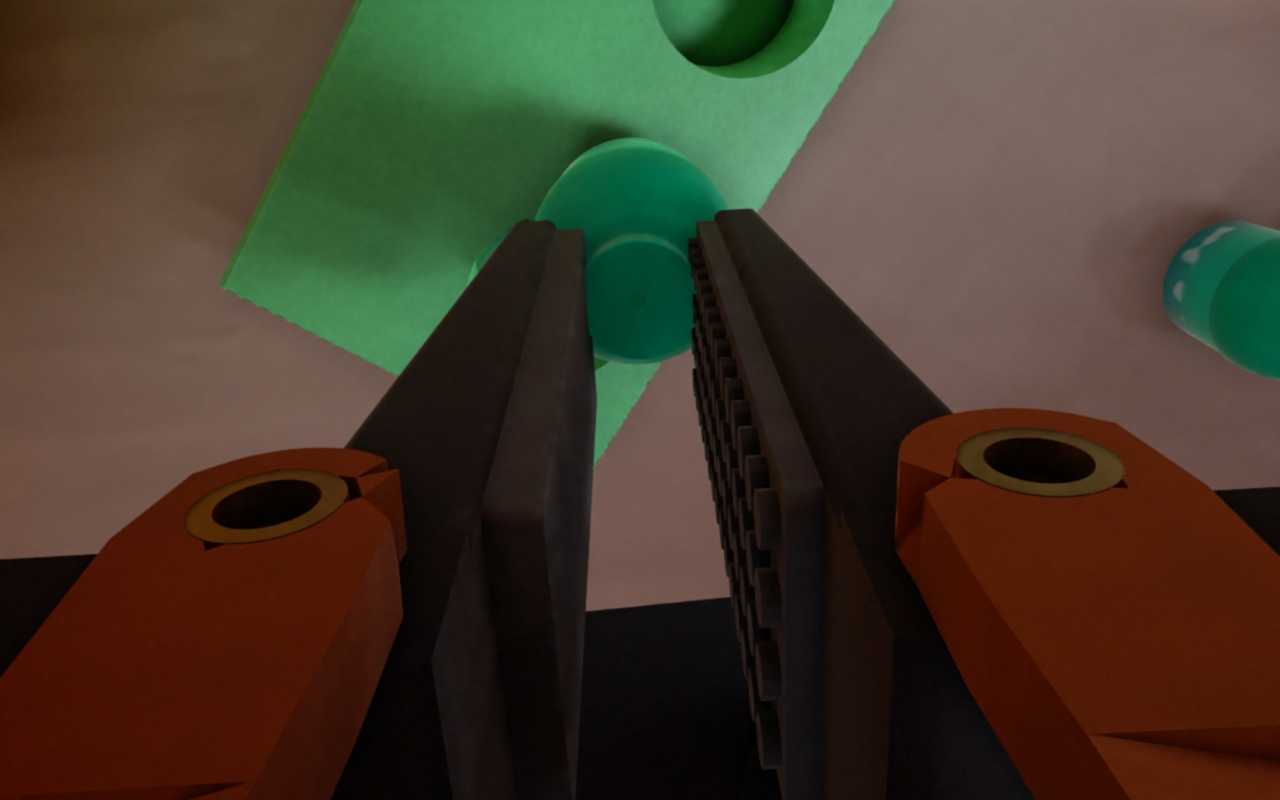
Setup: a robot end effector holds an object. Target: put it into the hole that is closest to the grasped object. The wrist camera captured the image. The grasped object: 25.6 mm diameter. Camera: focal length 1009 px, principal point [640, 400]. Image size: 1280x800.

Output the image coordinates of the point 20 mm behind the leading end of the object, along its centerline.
[635, 255]
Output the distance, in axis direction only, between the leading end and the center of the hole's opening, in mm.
10.4
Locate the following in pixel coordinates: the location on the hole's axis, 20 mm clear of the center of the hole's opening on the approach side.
[555, 342]
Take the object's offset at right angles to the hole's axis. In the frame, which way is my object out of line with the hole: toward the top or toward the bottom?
top
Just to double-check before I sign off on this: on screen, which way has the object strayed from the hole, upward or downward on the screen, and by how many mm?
Upward, 14.0 mm
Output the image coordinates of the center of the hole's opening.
[553, 300]
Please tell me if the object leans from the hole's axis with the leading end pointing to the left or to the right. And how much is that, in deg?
3.7 degrees right
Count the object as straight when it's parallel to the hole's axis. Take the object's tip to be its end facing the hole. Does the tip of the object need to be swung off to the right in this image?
No.
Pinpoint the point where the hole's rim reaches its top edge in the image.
[550, 215]
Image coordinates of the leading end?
[632, 223]
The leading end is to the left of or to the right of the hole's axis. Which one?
right
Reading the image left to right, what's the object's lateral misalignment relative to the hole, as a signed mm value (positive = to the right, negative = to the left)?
+11.4 mm
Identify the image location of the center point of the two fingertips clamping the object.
[640, 320]
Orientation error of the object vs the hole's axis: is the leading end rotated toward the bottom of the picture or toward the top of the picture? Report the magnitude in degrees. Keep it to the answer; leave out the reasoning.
1.0 degrees down
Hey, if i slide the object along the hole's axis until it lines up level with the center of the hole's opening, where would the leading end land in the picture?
[626, 208]
